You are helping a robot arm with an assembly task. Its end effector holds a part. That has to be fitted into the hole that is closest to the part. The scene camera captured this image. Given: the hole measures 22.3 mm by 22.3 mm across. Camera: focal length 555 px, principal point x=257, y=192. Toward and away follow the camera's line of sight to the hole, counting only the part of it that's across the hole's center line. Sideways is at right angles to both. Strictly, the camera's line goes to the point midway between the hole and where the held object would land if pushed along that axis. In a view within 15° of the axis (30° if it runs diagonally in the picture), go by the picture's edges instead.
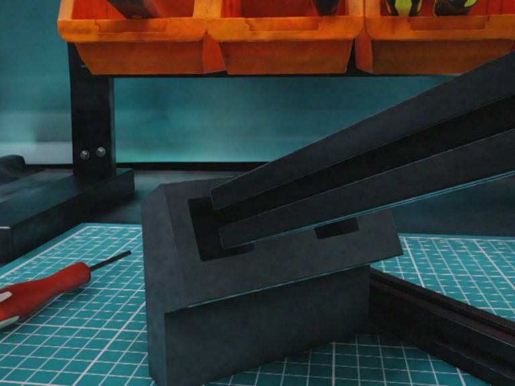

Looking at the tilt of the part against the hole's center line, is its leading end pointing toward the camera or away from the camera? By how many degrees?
toward, 2°
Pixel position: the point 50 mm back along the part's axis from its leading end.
x=344, y=178
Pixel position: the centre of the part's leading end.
x=241, y=214
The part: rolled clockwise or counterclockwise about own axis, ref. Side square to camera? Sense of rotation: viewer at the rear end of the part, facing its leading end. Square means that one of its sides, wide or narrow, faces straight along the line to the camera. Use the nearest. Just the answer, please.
clockwise
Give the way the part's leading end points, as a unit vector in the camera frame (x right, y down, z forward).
[-0.56, 0.22, 0.80]
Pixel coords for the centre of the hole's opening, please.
x=222, y=225
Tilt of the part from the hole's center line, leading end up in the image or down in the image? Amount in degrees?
up, 5°
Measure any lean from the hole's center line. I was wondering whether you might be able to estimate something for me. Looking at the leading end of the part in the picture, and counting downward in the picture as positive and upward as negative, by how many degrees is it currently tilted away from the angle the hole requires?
-5°
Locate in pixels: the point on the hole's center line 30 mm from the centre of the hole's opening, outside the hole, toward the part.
x=264, y=202
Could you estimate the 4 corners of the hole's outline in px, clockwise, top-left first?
x=186, y=199, x=241, y=192, x=256, y=251, x=201, y=261
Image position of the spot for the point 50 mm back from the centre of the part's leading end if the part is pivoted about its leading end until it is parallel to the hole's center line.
x=331, y=165
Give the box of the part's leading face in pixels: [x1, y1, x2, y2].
[209, 182, 272, 249]
